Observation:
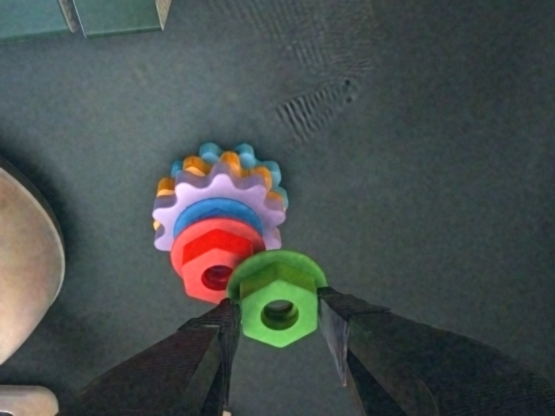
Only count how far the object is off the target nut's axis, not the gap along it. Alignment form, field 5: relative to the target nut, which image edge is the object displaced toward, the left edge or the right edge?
Right edge

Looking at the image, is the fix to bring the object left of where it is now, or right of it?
The fix is to bring it left.

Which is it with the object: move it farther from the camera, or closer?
Move it closer to the camera, 3 mm.

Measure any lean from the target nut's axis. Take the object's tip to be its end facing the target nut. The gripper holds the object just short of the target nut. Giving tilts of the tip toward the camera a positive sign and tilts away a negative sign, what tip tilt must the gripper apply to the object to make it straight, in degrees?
+11°
